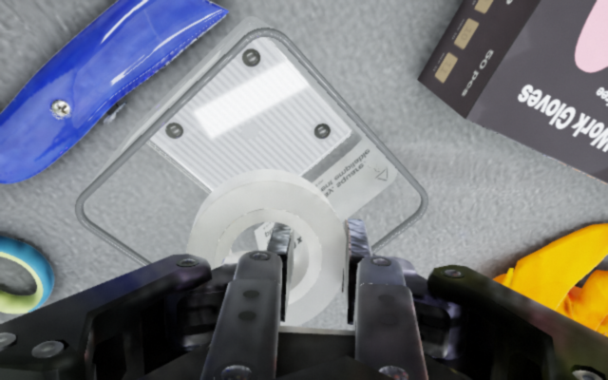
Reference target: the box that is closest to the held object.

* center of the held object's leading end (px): [266, 240]
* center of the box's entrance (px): [261, 209]
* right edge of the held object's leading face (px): [338, 229]
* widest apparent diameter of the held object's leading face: 148 px
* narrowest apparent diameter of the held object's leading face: 138 px
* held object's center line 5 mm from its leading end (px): [267, 245]
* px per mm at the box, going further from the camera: 2.3
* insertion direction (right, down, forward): [-0.15, -0.50, 0.86]
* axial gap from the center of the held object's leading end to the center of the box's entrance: 8.4 mm
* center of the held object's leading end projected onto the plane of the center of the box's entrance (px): [264, 227]
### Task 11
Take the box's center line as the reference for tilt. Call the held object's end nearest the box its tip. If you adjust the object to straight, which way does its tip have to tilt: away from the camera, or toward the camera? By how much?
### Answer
Toward the camera, 16 degrees
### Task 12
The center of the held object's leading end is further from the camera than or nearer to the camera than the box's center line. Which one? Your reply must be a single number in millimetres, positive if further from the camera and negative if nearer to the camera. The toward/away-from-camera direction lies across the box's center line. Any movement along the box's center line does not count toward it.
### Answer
8.4
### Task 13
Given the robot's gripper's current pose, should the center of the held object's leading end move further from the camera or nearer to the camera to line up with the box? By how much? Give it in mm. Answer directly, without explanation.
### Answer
nearer, 8.4 mm
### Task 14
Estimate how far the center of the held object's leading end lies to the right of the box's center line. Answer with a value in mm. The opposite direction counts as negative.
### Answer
0.2
